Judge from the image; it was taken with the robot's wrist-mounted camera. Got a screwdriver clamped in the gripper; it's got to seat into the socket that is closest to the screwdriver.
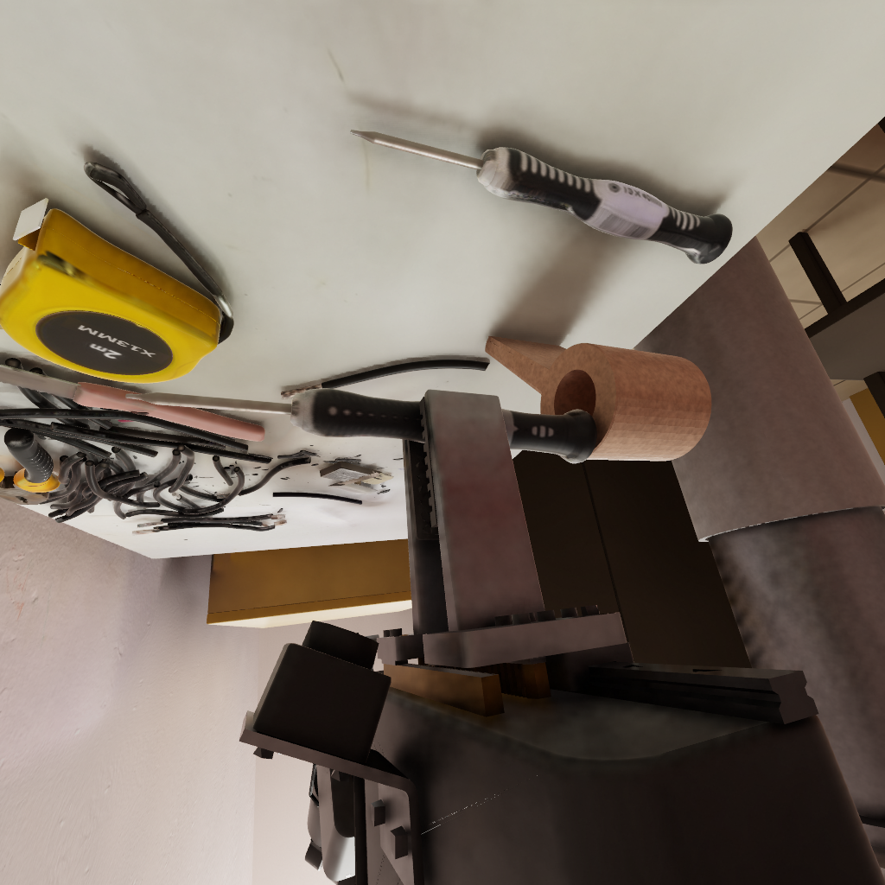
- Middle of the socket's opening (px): [573, 401]
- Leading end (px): [581, 436]
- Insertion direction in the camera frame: [0.92, 0.03, 0.38]
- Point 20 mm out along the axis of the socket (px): [529, 397]
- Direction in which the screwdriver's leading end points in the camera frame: [0.93, 0.07, 0.37]
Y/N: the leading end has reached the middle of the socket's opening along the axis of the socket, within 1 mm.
Yes
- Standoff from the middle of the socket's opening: 0.8 mm
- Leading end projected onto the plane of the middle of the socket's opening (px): [583, 437]
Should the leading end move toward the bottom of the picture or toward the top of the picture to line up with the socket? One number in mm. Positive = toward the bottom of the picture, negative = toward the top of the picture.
-13.0
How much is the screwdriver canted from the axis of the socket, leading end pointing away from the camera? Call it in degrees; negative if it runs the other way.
-1
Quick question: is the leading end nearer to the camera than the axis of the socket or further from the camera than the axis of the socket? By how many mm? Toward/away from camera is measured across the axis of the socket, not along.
7.1 mm nearer
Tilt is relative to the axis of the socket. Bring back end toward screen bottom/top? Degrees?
Toward screen bottom, 2°
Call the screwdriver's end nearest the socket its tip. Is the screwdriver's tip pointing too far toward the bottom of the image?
Yes
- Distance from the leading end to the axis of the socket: 14.8 mm
